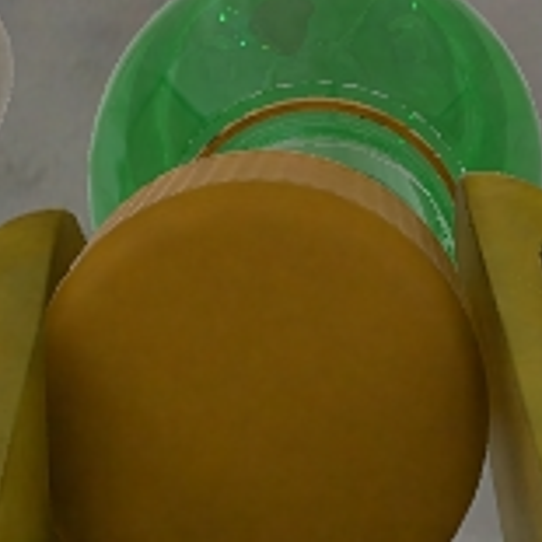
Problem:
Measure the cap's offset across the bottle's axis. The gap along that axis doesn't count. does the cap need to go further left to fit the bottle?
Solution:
no
